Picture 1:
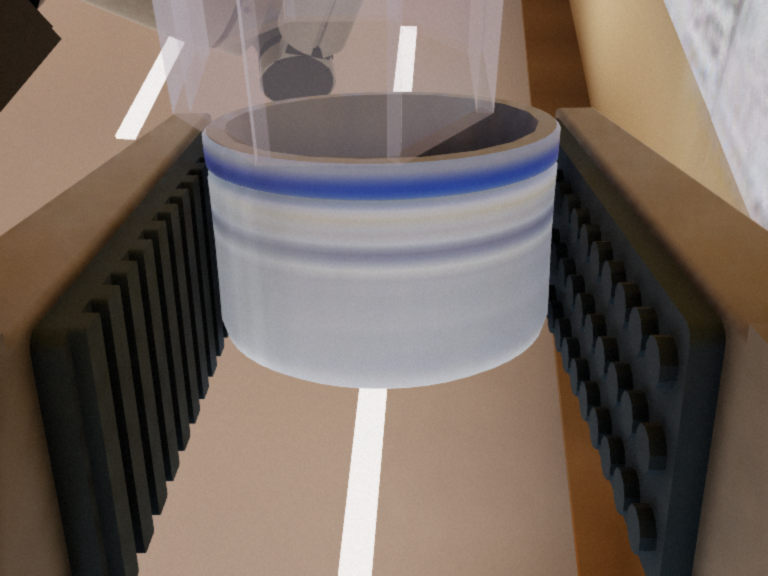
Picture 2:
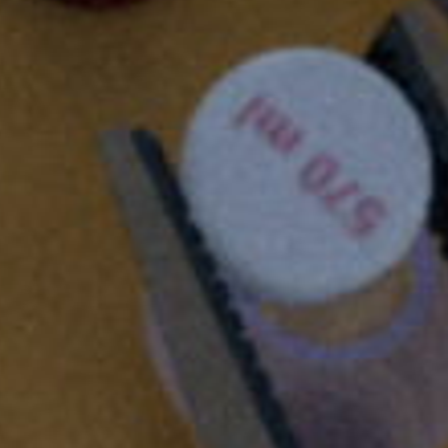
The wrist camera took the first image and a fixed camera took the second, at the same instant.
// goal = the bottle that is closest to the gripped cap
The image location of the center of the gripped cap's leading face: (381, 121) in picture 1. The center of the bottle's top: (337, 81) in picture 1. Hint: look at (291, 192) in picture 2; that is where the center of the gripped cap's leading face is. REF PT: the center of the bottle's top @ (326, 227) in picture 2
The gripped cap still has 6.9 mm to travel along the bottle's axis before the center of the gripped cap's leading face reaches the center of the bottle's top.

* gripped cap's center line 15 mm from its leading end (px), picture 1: (383, 268)
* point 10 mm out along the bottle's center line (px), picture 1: (341, 177)
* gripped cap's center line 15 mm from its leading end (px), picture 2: (305, 174)
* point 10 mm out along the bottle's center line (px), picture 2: (328, 198)
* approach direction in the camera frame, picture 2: [-0.02, 0.49, 0.87]
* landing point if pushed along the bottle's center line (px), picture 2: (292, 212)
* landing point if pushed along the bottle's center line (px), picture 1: (380, 55)
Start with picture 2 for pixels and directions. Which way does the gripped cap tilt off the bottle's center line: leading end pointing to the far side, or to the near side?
far side
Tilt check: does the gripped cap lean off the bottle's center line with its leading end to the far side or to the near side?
far side
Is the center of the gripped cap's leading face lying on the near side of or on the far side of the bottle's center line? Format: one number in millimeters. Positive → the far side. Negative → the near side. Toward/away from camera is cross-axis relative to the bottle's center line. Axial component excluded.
+2.5
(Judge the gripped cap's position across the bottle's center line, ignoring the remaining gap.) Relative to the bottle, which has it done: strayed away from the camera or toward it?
away
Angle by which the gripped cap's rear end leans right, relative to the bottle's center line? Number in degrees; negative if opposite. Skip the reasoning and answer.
+8
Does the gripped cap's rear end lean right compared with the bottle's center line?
yes
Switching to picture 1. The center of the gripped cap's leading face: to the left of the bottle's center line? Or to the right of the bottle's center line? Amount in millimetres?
3.8 mm right
